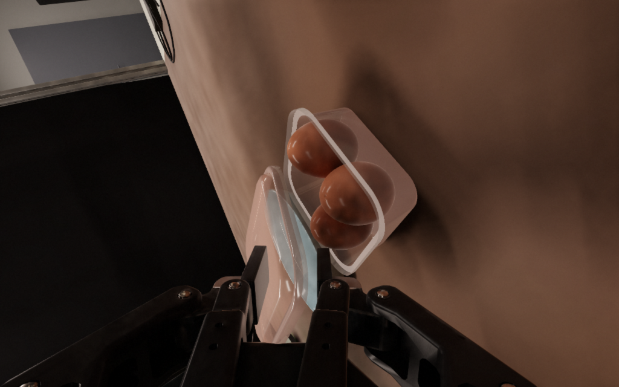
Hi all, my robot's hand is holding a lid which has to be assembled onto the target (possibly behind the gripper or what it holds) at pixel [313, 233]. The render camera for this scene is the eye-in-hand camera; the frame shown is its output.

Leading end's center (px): (275, 255)
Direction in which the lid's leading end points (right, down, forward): [0.93, 0.02, 0.36]
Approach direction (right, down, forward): [0.86, -0.36, 0.37]
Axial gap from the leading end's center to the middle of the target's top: 31 mm
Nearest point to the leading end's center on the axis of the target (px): (275, 252)
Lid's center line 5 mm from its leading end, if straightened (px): (269, 259)
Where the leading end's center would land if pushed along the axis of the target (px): (313, 237)
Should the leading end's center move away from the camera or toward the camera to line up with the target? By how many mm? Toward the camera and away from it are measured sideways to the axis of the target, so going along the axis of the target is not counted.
Toward, 4 mm
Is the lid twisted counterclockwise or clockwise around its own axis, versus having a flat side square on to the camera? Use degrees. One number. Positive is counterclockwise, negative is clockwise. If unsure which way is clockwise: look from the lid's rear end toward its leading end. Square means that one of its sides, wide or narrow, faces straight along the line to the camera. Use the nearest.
33.0
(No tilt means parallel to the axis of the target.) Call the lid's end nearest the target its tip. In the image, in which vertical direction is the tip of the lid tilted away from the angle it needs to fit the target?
Down
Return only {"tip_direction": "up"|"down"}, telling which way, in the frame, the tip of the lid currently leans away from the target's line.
{"tip_direction": "down"}
